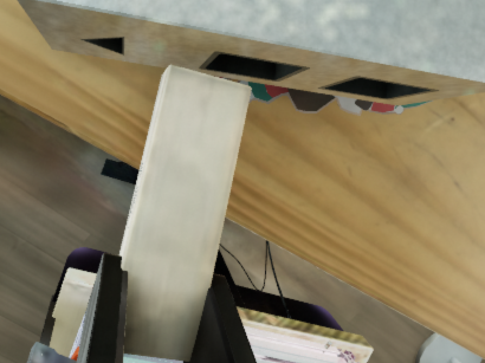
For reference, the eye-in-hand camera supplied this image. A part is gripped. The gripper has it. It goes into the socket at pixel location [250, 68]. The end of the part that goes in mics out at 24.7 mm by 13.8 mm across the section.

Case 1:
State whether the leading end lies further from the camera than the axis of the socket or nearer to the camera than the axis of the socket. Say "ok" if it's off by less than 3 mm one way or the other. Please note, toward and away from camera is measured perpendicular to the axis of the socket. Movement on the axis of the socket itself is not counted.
nearer
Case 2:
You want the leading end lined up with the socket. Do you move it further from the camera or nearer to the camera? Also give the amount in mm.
10 mm further
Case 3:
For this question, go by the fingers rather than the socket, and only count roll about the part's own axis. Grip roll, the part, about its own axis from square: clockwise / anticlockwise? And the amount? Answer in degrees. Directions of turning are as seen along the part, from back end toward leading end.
2 deg anticlockwise
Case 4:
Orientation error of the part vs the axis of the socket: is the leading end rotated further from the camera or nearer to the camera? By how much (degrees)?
1 deg nearer
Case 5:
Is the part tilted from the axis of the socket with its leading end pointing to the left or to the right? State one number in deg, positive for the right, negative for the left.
+7
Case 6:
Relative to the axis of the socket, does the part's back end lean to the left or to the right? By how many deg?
7 deg left
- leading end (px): (204, 79)
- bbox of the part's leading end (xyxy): [161, 63, 253, 93]
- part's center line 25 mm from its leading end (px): (186, 161)
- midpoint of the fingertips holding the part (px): (154, 291)
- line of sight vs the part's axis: 76 deg
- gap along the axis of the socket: 8 mm
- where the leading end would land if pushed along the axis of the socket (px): (207, 55)
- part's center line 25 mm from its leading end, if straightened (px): (195, 163)
